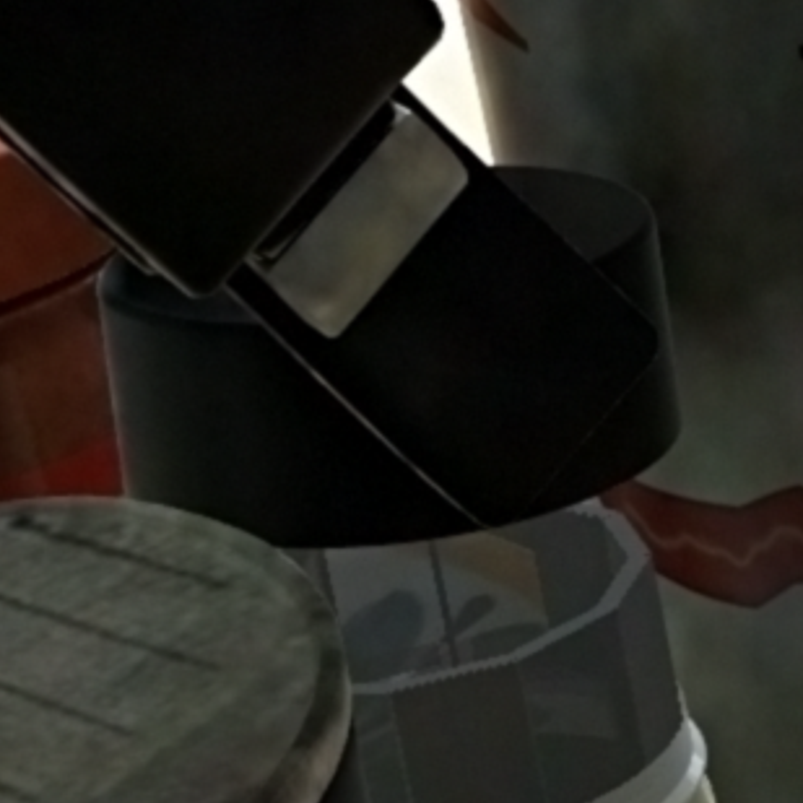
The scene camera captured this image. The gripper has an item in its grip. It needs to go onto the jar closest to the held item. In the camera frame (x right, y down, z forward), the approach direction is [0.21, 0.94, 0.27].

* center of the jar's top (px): (406, 585)
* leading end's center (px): (401, 450)
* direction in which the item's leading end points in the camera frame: [0.15, 0.96, 0.24]
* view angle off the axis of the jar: 67 degrees
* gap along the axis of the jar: 12.2 mm
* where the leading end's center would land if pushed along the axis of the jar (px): (428, 574)

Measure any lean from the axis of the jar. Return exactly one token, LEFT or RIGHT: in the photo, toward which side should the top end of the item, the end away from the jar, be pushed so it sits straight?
LEFT

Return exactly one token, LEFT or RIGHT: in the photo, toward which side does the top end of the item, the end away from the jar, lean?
RIGHT

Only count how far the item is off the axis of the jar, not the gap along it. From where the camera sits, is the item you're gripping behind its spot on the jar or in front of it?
Behind

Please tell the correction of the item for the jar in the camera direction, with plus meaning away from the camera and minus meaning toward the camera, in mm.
-1.4 mm

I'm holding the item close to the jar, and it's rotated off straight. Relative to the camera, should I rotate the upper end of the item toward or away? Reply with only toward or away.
toward

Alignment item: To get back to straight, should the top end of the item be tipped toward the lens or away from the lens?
The top end should be tipped 2° toward the lens.

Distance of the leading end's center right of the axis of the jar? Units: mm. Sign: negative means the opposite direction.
2.1

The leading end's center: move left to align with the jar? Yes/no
yes
